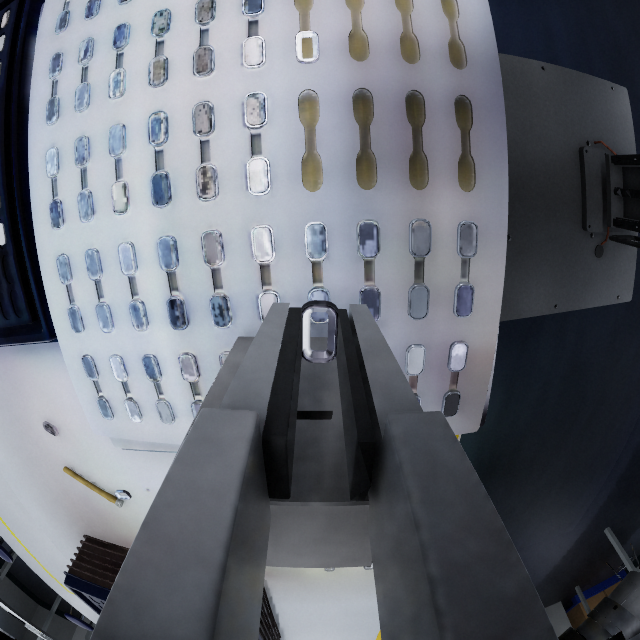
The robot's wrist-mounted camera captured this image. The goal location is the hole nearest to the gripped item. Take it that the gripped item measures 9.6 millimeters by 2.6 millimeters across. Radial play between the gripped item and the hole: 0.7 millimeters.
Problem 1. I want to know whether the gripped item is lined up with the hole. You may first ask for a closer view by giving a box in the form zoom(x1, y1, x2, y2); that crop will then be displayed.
zoom(230, 290, 390, 450)
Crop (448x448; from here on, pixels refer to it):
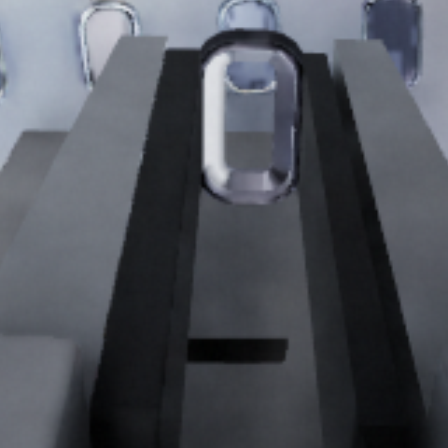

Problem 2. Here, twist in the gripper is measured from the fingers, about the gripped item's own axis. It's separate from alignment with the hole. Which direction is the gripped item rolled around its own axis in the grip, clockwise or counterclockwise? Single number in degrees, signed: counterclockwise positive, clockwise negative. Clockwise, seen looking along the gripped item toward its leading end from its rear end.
-1.1

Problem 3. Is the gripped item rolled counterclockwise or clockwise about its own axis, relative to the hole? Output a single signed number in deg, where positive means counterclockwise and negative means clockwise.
-1.1

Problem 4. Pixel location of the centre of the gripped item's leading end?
x=247, y=202

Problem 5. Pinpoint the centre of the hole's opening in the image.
x=231, y=350

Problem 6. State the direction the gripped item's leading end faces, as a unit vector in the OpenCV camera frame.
[-0.02, 0.92, 0.38]

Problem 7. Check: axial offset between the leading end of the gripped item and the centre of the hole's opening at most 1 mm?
No

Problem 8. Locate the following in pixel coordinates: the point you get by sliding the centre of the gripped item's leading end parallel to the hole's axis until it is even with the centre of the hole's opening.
x=247, y=350

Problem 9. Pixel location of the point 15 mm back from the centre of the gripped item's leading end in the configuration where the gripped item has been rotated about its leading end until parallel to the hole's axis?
x=247, y=40
